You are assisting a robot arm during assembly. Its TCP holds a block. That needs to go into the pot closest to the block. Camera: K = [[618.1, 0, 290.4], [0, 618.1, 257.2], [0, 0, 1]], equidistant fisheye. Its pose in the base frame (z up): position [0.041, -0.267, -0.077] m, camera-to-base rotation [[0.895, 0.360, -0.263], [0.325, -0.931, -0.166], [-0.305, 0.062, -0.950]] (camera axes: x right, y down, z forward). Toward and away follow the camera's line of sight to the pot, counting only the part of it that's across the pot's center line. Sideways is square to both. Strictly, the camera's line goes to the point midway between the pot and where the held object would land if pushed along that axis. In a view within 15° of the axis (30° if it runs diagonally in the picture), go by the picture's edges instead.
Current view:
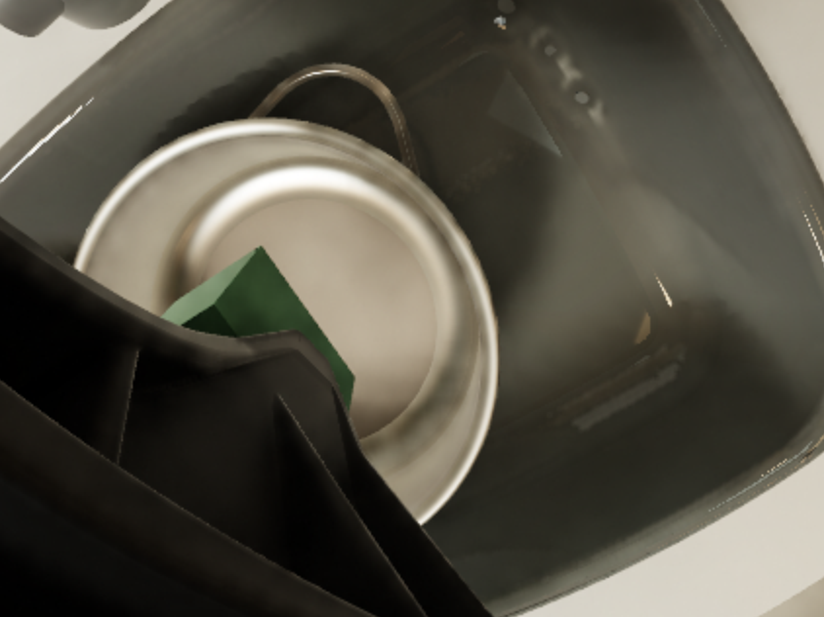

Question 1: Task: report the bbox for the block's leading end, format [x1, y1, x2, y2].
[175, 244, 355, 423]

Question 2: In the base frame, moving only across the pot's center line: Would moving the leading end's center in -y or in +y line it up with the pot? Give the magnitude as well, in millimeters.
9.1 mm -y

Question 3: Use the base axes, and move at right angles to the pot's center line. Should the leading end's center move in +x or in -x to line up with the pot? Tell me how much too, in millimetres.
3.2 mm -x

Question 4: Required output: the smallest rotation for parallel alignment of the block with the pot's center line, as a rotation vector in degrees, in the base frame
[-10, -11, 0]

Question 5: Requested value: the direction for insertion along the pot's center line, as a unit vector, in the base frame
[0.00, 0.00, -1.00]

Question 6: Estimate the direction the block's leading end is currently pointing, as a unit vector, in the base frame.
[-0.20, 0.17, -0.97]

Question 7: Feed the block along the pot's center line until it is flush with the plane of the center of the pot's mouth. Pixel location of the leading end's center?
[277, 332]

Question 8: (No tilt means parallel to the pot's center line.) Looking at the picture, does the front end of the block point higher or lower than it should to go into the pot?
higher

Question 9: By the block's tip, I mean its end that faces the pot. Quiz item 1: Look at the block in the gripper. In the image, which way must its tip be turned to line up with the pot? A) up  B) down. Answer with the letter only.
B

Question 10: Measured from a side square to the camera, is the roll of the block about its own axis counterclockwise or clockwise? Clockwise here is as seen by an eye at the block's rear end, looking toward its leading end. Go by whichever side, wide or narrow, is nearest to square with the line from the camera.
clockwise

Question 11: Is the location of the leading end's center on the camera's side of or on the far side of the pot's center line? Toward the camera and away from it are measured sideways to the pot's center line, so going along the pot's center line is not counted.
camera's side

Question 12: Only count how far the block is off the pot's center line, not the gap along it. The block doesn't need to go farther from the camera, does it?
Yes, it does.

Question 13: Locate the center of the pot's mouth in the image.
[254, 360]

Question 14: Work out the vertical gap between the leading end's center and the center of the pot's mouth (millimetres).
9.0
